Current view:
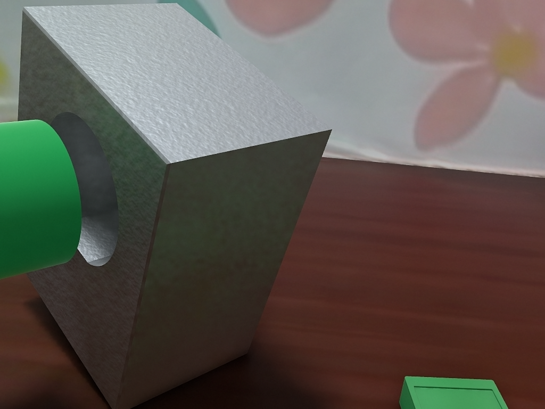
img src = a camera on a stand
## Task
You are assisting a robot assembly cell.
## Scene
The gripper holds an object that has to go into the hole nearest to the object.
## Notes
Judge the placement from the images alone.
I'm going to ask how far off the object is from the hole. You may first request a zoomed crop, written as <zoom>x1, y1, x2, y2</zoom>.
<zoom>0, 50, 260, 310</zoom>
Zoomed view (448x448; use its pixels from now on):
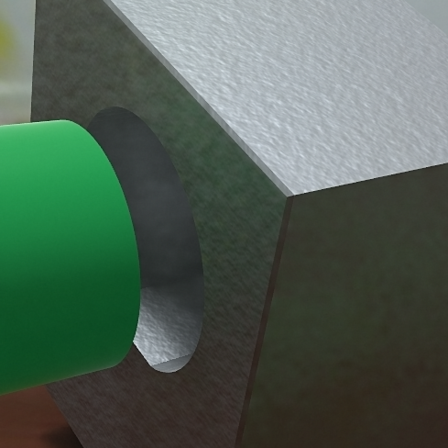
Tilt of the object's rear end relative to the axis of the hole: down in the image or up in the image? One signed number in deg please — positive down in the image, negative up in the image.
-2
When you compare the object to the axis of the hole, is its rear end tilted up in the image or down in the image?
up
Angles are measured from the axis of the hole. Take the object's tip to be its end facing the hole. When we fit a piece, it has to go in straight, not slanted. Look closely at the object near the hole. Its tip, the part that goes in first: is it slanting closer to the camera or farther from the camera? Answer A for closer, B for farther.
B
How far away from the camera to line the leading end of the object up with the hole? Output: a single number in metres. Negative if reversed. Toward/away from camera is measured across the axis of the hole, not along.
0.0014
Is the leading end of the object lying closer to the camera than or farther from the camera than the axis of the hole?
closer
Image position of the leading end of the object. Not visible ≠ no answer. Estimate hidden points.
x=80, y=245
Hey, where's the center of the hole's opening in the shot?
x=136, y=241
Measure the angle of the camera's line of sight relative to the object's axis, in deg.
67 degrees
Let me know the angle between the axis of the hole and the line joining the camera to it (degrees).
67 degrees
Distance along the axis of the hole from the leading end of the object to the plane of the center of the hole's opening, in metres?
0.0103 m
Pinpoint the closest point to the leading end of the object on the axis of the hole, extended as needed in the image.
x=79, y=254
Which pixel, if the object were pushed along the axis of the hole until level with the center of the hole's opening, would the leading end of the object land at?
x=137, y=233
